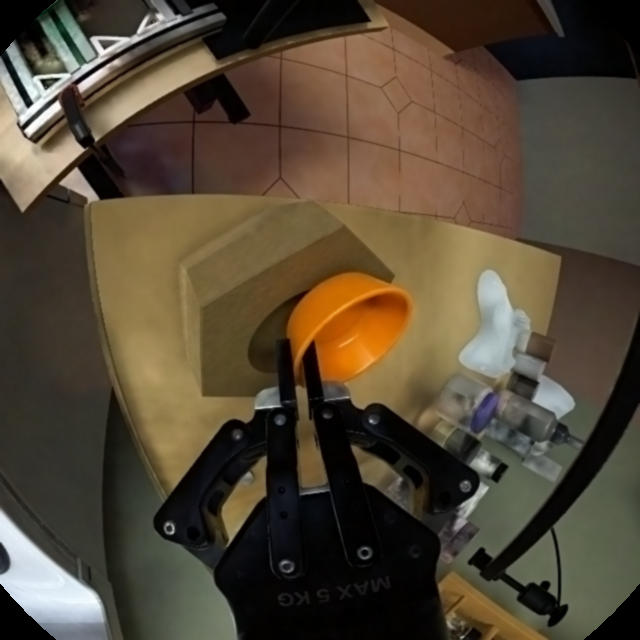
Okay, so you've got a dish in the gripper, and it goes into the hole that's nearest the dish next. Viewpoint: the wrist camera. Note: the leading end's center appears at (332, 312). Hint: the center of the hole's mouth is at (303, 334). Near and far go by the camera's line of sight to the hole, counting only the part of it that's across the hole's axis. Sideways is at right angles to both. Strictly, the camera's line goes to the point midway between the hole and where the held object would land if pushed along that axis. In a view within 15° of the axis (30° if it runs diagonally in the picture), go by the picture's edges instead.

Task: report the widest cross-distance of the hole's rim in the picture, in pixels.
120
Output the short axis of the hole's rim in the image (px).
63
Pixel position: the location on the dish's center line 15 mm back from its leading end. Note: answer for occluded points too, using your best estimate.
(345, 330)
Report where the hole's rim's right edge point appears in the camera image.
(350, 297)
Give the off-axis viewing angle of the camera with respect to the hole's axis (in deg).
59
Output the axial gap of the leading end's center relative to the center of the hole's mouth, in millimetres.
3.2
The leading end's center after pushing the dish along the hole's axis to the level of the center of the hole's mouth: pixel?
(329, 309)
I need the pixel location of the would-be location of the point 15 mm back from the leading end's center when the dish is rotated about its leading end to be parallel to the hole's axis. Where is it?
(346, 330)
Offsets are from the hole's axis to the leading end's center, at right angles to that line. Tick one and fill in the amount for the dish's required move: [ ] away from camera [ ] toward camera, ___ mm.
Away from camera, 4.5 mm
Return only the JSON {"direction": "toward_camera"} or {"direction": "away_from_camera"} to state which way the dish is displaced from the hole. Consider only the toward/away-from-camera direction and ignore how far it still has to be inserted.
{"direction": "toward_camera"}
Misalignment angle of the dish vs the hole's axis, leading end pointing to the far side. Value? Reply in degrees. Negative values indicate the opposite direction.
+3
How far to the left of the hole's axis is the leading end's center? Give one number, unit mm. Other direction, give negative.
-21.6
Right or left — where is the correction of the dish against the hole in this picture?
Left
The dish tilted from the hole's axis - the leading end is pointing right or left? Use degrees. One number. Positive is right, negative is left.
+2
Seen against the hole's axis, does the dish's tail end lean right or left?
Left
